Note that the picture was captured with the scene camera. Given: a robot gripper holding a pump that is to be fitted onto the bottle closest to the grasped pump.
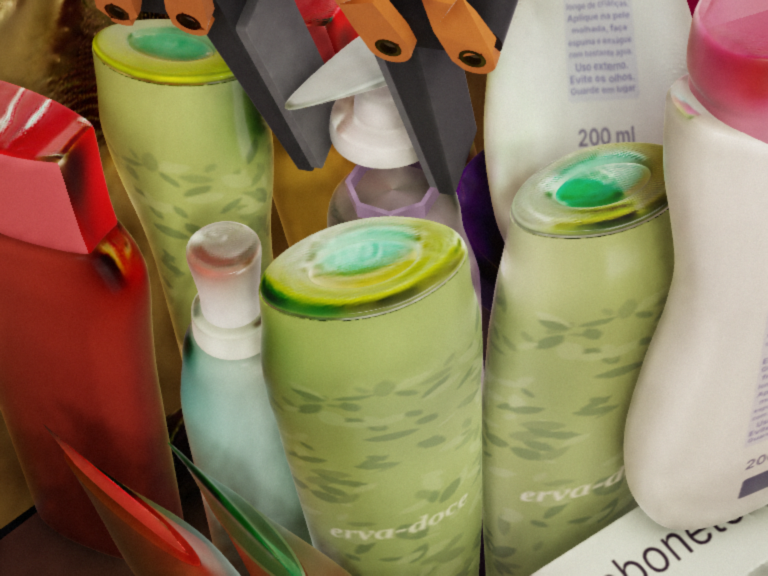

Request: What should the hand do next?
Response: Tilt the pump's upper end 2° toward the viewer, pivoting on its lower end. Move the pump 1.7 mm toward the viewer. Then slide it straight on.

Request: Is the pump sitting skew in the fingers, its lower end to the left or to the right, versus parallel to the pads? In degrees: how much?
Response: 4° left

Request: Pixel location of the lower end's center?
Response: (387, 132)

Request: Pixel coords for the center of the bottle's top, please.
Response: (392, 180)

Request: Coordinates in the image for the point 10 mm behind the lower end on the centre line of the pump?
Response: (384, 103)

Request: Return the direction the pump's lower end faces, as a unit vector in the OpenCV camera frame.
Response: [0.07, 0.67, 0.74]

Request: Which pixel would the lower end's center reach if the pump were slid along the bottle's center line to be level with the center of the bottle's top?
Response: (392, 176)

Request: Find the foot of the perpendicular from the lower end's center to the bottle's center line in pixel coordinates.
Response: (387, 136)
